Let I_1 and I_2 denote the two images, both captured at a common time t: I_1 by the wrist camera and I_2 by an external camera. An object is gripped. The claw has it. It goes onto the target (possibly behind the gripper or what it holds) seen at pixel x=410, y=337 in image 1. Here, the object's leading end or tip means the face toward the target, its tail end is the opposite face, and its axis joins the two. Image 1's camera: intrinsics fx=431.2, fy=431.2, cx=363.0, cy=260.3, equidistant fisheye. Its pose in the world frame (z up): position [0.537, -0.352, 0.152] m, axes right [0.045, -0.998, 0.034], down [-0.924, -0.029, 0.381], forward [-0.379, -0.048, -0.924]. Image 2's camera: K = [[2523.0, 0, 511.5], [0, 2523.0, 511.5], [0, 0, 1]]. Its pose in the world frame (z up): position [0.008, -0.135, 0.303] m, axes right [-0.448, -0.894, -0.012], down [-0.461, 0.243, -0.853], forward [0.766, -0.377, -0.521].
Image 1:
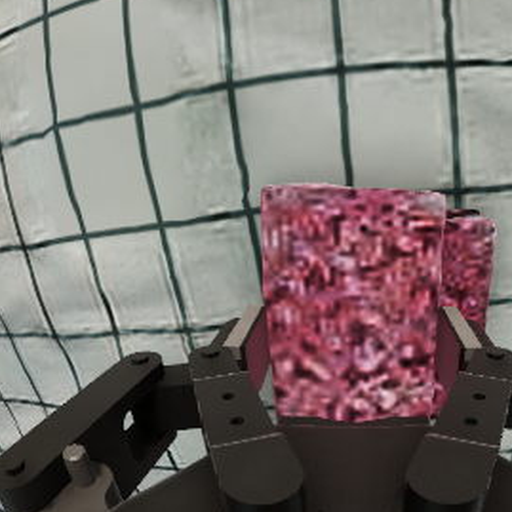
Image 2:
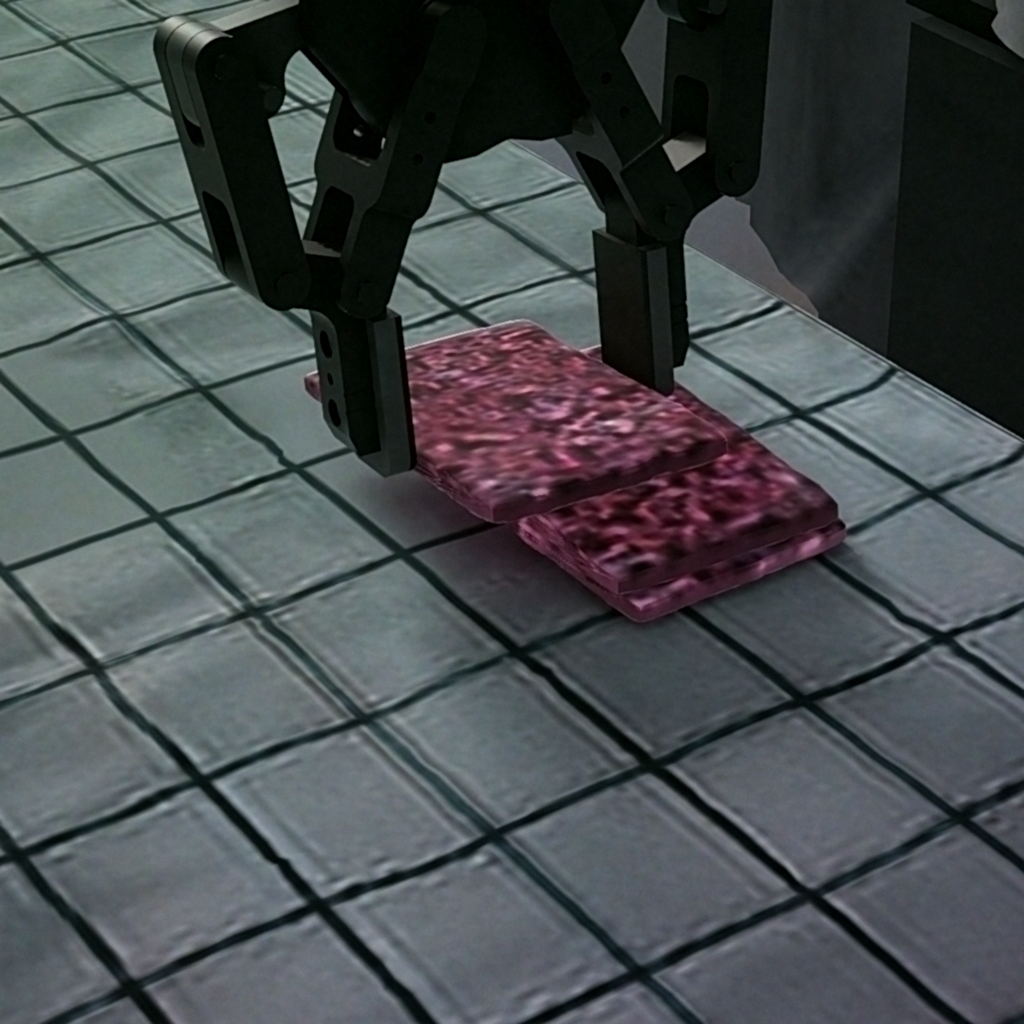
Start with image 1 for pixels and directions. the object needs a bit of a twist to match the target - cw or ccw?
ccw
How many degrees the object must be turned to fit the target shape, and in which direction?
2° counterclockwise
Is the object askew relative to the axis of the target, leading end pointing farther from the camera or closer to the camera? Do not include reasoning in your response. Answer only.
Farther
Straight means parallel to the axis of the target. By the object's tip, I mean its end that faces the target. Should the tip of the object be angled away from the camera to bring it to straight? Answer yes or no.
no
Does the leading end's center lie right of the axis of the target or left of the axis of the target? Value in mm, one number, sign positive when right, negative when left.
-20.8
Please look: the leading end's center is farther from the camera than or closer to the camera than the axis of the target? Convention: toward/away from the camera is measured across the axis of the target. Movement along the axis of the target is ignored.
Closer
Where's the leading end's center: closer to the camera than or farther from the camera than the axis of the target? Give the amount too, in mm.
Closer, 14.1 mm
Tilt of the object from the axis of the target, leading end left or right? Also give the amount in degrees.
Left, 1 deg
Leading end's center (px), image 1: (352, 323)
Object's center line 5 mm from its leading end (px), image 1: (352, 329)
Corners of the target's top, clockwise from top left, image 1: (325, 223), (498, 219), (472, 418), (337, 426)
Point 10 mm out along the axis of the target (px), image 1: (414, 351)
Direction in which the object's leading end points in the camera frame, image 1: [-0.03, -0.25, 0.97]
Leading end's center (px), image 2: (509, 423)
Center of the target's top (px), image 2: (618, 448)
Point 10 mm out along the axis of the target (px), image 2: (618, 410)
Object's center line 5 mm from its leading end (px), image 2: (507, 403)
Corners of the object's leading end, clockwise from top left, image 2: (299, 393), (522, 332), (740, 457), (493, 533)
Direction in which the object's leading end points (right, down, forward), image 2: [0.09, 0.91, 0.42]
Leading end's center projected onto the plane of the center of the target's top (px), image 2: (509, 452)
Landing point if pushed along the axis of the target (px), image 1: (352, 313)
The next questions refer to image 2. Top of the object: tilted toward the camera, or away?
Away
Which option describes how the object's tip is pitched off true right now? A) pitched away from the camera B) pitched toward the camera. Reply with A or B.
B
